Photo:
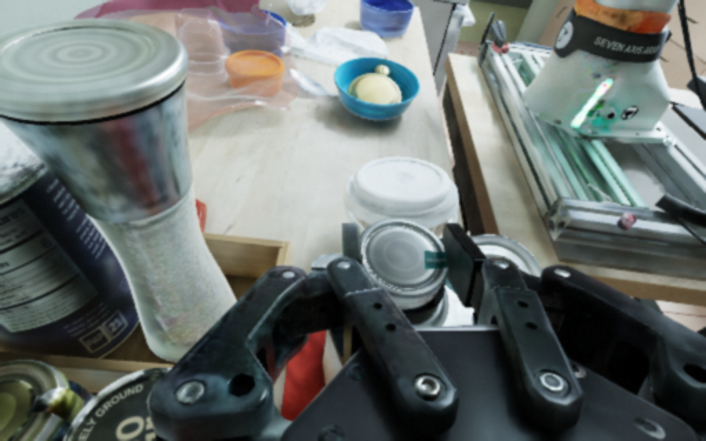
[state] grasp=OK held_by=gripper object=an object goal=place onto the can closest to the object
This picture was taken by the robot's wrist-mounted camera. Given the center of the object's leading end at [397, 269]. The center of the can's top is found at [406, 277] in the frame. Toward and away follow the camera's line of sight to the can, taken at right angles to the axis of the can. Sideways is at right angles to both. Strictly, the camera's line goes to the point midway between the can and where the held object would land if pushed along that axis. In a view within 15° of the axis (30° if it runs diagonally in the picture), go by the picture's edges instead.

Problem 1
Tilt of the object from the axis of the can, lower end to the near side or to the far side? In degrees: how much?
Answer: 4 deg to the far side
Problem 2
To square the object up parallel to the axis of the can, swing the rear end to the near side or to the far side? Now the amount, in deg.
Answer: 4 deg to the far side
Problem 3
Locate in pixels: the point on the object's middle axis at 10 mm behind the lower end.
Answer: [401, 257]
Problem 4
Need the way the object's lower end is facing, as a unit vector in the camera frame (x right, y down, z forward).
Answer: [-0.10, 0.63, 0.77]
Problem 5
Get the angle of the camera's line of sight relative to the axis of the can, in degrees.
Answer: 37
